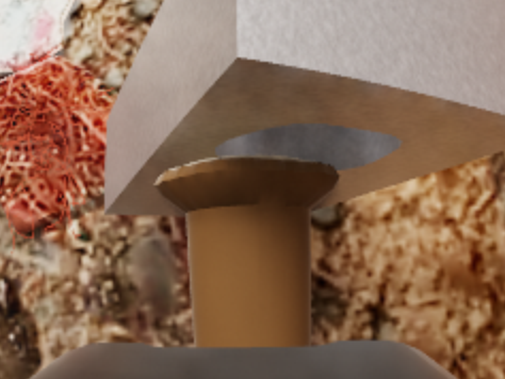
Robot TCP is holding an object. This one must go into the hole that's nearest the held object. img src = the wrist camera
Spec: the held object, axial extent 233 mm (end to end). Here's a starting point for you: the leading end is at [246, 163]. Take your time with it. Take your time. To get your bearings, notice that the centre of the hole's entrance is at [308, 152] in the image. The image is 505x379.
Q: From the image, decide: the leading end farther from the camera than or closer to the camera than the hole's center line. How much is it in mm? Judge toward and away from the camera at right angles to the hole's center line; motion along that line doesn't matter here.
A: Hard to tell from this view: probably between 8 mm closer and 2 mm farther. I'd look again from closer, or from another side.
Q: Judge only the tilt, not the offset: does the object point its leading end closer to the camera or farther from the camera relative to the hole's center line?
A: closer
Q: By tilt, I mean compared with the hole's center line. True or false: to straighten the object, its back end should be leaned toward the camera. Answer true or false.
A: true
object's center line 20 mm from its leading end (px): [248, 230]
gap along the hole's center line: 3 mm
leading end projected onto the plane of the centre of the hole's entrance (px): [246, 154]
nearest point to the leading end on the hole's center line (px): [308, 161]
